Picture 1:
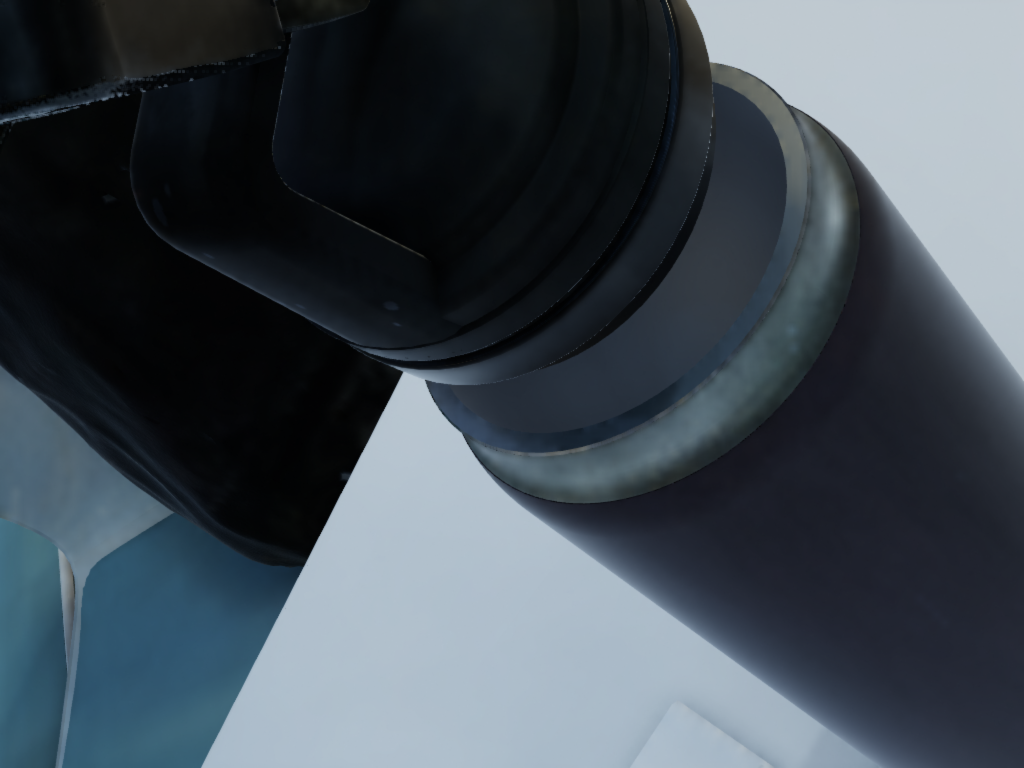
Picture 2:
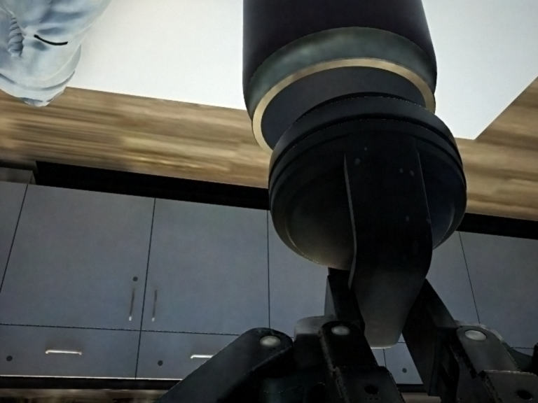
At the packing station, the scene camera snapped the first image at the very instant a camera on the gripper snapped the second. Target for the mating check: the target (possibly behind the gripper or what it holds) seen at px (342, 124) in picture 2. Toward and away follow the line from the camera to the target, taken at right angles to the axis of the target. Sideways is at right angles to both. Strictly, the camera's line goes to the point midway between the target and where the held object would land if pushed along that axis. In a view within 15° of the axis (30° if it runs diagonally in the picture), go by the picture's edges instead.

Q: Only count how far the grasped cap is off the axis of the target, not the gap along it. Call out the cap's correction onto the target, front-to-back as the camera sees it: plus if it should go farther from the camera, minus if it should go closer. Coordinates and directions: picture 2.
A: -8.1 mm
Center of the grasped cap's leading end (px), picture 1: (531, 175)

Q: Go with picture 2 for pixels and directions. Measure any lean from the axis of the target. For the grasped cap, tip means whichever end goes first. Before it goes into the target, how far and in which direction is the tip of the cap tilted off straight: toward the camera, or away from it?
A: 13° away from the camera

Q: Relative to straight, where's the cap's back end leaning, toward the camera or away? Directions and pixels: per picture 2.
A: It's leaning toward the camera.
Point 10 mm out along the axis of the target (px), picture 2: (344, 143)
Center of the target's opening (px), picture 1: (598, 247)
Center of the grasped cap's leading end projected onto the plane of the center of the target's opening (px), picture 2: (356, 133)
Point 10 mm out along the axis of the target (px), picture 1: (566, 215)
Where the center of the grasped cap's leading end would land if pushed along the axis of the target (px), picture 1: (574, 218)
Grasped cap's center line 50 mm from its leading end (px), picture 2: (371, 254)

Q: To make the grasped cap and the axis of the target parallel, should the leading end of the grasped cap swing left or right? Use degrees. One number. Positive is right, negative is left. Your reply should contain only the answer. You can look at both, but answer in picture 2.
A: 0
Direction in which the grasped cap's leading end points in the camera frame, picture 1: [0.57, 0.26, 0.78]
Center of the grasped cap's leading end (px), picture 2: (359, 158)
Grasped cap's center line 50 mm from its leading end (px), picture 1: (333, 47)

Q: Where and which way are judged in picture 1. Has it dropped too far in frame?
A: No

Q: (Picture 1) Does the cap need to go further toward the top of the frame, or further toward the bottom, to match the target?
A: Further toward the bottom
